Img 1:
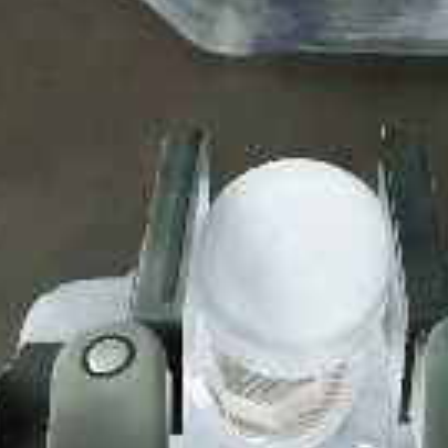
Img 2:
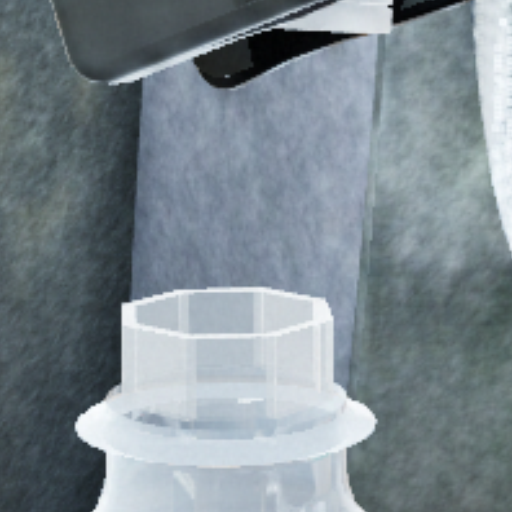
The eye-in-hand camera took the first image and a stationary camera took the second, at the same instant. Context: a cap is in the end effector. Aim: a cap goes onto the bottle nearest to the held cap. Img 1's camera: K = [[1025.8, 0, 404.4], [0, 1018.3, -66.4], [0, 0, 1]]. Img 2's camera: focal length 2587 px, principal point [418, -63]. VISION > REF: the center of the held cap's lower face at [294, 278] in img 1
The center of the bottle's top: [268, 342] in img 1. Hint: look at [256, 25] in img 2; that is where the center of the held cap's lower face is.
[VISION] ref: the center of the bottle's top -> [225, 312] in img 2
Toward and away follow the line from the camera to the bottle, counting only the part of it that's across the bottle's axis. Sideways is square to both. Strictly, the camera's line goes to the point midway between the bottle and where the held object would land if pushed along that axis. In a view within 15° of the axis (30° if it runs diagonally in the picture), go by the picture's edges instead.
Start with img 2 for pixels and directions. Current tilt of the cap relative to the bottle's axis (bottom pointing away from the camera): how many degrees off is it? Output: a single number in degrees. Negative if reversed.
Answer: -7
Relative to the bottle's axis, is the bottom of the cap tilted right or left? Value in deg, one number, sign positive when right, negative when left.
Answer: -4
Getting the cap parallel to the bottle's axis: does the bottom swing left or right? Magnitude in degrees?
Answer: 4 degrees right
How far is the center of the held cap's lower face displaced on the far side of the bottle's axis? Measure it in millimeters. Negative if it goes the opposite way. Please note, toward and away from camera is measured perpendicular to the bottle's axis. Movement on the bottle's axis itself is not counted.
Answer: 6.8
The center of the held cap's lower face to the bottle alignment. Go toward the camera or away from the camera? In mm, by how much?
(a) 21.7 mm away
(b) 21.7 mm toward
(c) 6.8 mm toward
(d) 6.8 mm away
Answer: c
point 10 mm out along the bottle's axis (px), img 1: [260, 322]
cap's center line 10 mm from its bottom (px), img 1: [296, 253]
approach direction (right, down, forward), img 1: [0.02, 0.63, 0.77]
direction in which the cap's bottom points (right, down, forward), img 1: [-0.11, 0.63, 0.77]
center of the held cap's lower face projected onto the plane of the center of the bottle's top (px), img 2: [255, 296]
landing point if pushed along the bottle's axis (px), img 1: [312, 342]
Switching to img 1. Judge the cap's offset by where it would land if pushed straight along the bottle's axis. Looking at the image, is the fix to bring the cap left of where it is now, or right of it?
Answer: The fix is to bring it left.
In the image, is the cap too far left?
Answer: No
